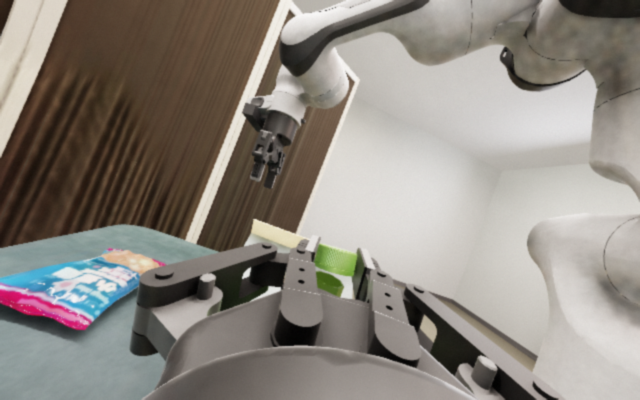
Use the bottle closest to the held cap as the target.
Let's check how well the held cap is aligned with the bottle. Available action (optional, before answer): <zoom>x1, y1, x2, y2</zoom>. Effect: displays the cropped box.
<zoom>280, 210, 380, 310</zoom>
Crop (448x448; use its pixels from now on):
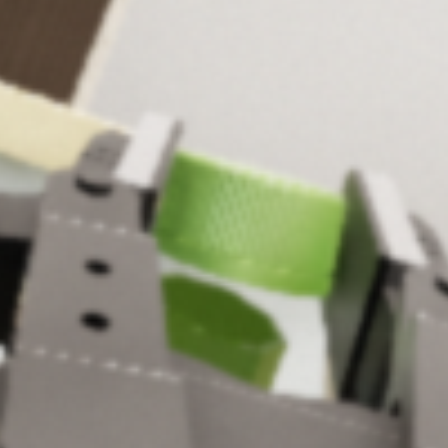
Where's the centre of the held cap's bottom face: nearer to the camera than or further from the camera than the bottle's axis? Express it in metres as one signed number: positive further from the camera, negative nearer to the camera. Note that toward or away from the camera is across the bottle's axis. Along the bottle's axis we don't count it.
0.0017
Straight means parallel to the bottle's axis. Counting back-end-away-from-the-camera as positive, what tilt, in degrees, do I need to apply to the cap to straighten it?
-8 degrees
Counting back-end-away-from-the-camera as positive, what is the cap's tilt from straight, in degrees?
8 degrees
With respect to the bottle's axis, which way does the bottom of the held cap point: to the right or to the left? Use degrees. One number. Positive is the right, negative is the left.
8
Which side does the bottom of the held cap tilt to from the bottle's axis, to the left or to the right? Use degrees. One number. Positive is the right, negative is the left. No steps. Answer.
8
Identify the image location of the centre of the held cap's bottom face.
(237, 267)
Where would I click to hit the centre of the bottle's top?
(216, 309)
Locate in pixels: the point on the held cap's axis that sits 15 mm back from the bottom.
(259, 176)
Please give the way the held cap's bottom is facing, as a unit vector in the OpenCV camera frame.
[-0.26, 0.95, -0.17]
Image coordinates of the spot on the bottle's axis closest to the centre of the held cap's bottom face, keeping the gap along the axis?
(232, 268)
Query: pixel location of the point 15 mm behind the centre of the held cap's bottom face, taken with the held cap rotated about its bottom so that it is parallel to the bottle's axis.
(271, 182)
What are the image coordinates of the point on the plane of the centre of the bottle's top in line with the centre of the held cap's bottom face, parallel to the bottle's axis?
(222, 307)
